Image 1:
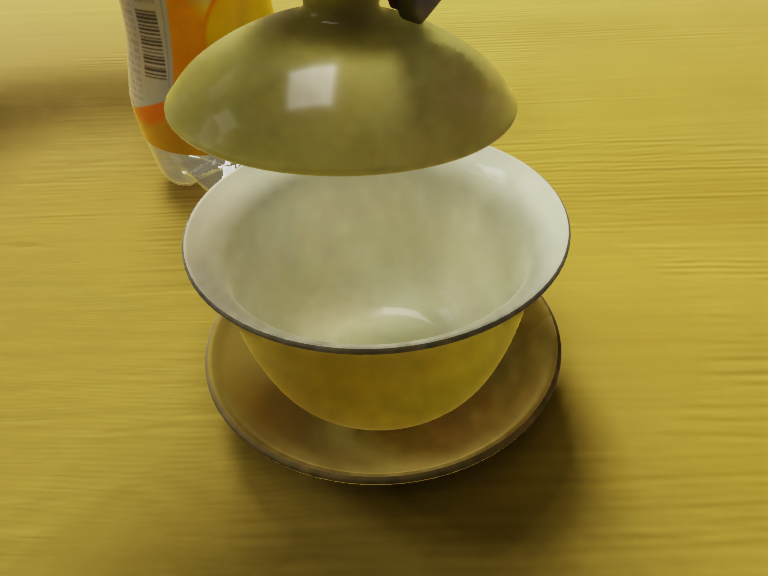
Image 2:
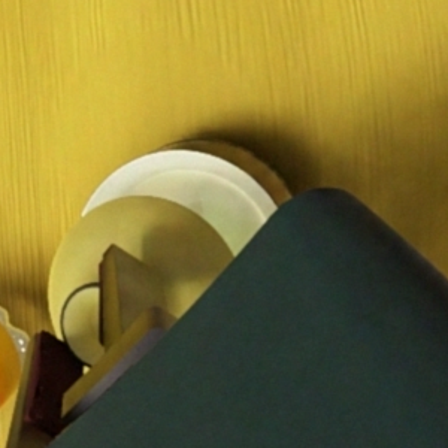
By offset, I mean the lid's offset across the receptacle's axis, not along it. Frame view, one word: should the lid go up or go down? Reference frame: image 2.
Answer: up

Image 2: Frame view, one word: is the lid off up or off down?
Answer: down

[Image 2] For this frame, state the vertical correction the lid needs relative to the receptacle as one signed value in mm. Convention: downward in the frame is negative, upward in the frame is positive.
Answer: +6 mm

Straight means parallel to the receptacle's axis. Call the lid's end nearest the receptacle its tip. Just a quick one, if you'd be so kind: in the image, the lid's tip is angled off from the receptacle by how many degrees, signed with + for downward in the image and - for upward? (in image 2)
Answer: +2.9°

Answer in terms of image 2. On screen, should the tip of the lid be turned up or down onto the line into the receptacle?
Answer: up

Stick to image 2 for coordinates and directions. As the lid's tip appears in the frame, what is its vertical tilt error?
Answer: Tip tilted down

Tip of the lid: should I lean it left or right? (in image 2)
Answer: Left.

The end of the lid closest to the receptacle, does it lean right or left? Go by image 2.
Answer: It leans right.

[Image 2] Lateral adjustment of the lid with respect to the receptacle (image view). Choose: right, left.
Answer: Right

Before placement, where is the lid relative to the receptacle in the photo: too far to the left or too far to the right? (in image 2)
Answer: It's too far to the left.
